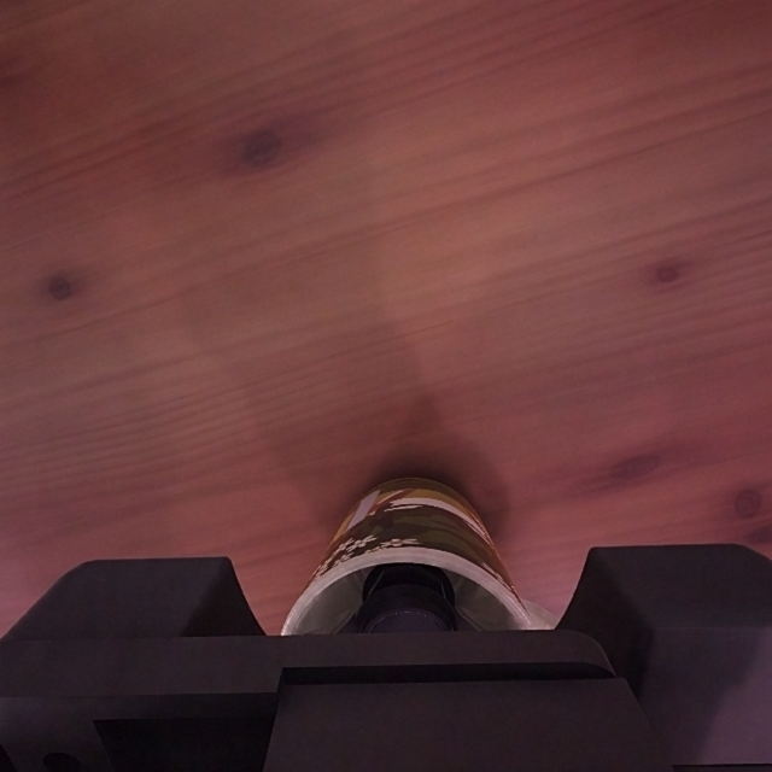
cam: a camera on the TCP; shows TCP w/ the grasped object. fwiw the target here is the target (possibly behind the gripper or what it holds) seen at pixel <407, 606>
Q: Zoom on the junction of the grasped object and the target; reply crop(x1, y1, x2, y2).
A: crop(290, 530, 480, 720)
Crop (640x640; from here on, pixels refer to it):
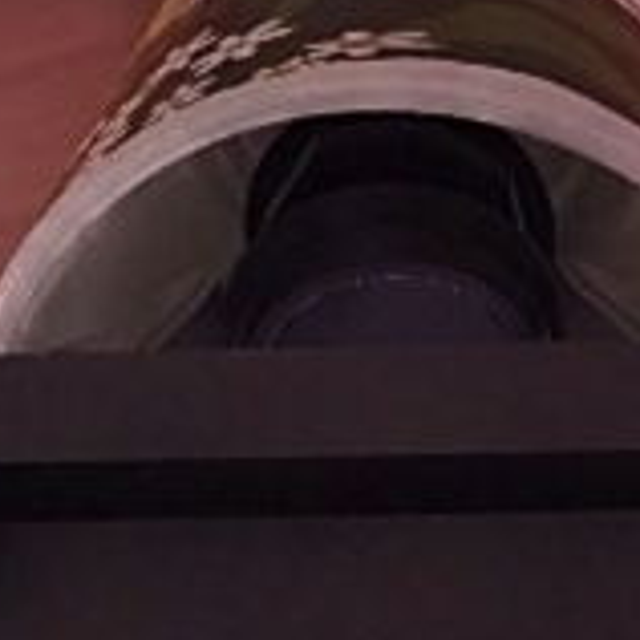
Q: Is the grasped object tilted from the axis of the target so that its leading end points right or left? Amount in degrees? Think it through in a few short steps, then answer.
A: Leading end at (391, 324)
10 mm back along its center line: (395, 411)
If it were straight, that would be at (387, 397)
The difference has a component of 8.3 px right
At about 10.35 px/mm, that's 8.3 / 10.35 = 0.8 mm
Its rear end leans asin(0.8 / 10) = 5° that way, so its leading end points left
Answer: left, 5°
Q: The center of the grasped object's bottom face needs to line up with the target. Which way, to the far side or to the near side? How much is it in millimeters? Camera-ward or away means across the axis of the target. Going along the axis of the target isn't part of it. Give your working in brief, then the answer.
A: Leading end at (391, 324), target at (396, 257)
Gap along the axis ≈ 9.1 mm
Pushed straight on, it lands at (394, 266)
Its miss has a component of 8.6 px to the far side
Scale that way ≈ 8.33 px/mm
Offset = 8.6 / 8.33 = 1.0 mm
Answer: near side, 1.0 mm
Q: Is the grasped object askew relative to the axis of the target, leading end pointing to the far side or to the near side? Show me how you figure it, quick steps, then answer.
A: If it were straight, the grasped object would be seen about 38° from end-on
It's seen about 47° from end-on
Its rear end leans 47 - 38 = 9° to the far side, so its leading end points to the near side
Answer: near side
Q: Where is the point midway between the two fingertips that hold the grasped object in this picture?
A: (380, 300)
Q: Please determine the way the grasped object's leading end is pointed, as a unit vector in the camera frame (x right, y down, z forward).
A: [0.01, -0.27, 0.96]
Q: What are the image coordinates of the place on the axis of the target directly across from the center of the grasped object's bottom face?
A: (393, 315)
